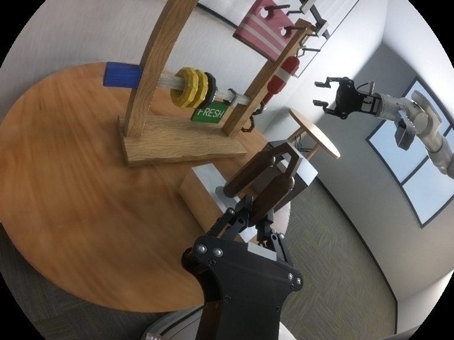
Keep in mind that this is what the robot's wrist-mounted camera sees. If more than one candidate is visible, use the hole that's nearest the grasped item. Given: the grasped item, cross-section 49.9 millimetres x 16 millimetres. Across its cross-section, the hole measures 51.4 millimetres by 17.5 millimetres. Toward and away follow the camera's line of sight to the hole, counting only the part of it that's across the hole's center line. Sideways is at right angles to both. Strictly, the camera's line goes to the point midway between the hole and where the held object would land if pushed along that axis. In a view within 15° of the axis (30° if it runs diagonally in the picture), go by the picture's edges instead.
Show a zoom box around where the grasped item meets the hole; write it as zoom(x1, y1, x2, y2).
zoom(200, 110, 340, 250)
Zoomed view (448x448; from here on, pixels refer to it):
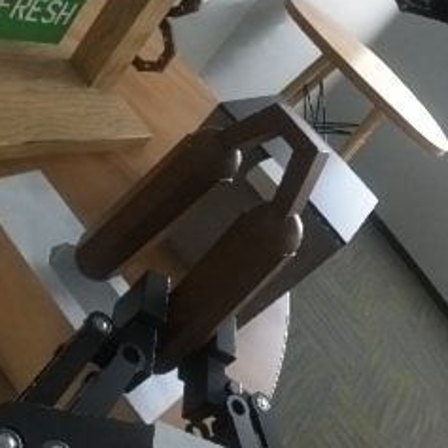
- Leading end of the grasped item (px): (112, 315)
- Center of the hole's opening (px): (105, 306)
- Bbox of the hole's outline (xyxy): [50, 242, 159, 375]
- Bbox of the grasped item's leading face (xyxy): [72, 260, 152, 374]
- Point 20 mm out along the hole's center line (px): (140, 272)
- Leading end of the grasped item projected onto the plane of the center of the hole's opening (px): (105, 321)

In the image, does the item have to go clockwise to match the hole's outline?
No.

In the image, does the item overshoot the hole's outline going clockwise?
Yes.

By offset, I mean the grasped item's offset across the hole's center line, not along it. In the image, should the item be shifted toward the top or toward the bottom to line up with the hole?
Toward the top

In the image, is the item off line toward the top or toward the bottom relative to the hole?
Toward the bottom

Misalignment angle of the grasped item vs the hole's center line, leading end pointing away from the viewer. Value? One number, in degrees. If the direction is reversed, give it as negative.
-6

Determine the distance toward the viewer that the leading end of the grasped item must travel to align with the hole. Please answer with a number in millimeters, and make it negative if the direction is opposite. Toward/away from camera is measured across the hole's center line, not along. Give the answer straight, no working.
-4.5

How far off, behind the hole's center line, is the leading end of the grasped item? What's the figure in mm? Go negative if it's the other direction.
-4.5
